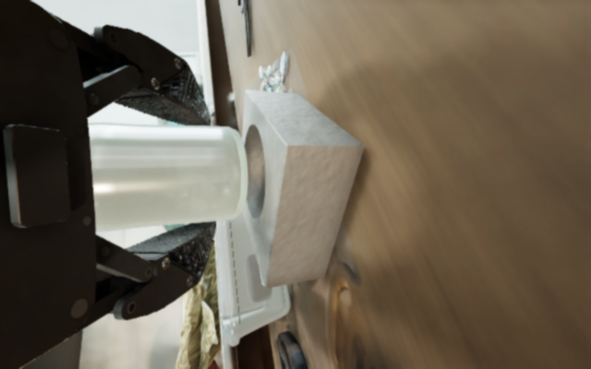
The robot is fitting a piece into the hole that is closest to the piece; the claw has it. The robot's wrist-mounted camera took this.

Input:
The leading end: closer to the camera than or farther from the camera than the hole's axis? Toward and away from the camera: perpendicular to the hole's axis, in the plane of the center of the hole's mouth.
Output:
Farther

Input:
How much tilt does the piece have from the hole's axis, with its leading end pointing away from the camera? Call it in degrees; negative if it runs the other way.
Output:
4

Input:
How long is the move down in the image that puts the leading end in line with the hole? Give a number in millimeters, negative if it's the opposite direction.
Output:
0
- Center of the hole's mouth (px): (252, 172)
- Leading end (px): (238, 173)
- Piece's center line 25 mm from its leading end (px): (202, 174)
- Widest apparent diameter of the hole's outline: 96 px
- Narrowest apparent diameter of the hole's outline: 22 px
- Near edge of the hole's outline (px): (265, 172)
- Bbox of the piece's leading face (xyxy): [229, 131, 249, 214]
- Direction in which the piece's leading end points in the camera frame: [0.90, -0.05, 0.43]
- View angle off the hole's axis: 77°
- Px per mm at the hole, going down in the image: 1.4
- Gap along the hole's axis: 9 mm
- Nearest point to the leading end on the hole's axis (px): (240, 172)
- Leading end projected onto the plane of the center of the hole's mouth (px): (249, 173)
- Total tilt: 4°
